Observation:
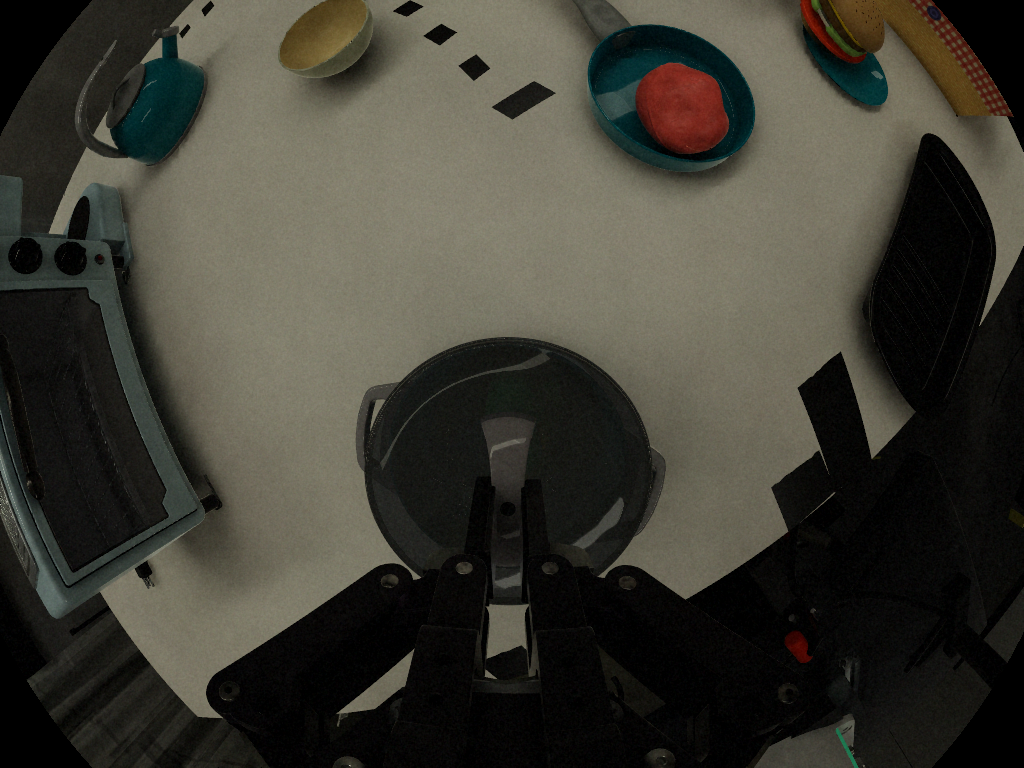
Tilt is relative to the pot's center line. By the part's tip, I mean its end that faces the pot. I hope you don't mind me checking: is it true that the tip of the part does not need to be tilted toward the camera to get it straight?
No
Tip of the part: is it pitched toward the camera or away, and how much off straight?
Away, 3°
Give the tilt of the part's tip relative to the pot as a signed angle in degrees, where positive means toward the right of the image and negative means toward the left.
-5°
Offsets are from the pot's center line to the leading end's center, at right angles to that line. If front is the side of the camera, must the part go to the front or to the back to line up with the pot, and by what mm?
To the back, 4.6 mm.
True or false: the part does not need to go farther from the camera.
False
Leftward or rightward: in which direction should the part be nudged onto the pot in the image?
Leftward
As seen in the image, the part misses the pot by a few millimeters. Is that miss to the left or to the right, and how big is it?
To the right, 3.9 mm
